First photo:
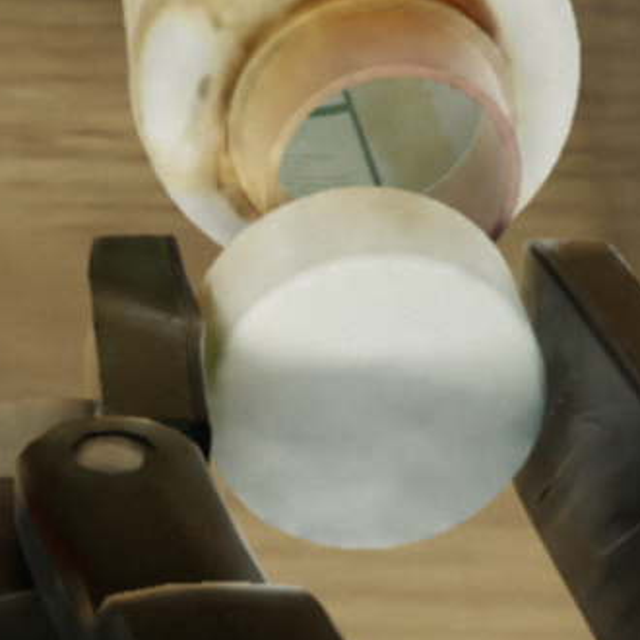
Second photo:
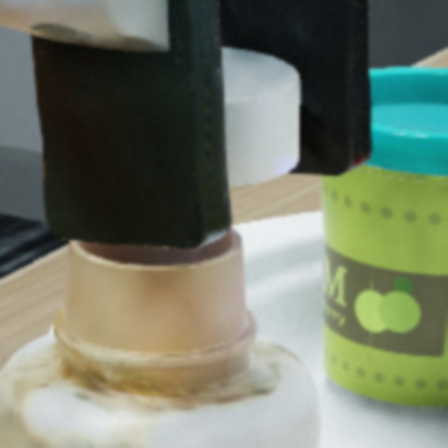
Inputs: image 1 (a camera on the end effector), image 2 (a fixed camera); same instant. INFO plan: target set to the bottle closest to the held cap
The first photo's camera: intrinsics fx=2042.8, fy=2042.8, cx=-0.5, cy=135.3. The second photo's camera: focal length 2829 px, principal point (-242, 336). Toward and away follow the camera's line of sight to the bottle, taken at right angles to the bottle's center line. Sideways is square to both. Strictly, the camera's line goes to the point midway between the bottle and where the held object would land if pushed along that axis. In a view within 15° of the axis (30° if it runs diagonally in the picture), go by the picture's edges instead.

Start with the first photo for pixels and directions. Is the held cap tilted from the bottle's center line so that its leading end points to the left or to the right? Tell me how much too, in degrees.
Left, 1°
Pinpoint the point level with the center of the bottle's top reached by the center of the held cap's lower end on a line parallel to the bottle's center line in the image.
(330, 258)
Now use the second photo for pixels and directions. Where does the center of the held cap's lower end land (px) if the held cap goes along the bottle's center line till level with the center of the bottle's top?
(185, 260)
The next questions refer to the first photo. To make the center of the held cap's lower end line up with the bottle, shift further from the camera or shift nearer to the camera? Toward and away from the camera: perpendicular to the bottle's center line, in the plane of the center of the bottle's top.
Nearer
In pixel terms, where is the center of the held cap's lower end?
(351, 333)
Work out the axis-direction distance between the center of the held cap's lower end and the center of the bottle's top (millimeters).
13.2 mm
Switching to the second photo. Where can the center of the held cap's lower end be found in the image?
(186, 159)
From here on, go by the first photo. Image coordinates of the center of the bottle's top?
(393, 184)
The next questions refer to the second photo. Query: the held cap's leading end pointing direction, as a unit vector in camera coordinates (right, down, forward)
[0.02, 0.94, 0.35]
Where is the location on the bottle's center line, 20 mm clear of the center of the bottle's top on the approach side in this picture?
(157, 89)
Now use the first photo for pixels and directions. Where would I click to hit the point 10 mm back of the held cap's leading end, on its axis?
(373, 399)
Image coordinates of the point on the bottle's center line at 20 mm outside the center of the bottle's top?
(435, 296)
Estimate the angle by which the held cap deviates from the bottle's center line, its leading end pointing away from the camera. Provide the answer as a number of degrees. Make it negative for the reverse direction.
-1
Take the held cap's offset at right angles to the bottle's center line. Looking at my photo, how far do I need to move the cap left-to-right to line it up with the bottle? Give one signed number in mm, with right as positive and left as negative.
+7.1 mm
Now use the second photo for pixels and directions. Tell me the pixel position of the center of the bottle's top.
(155, 239)
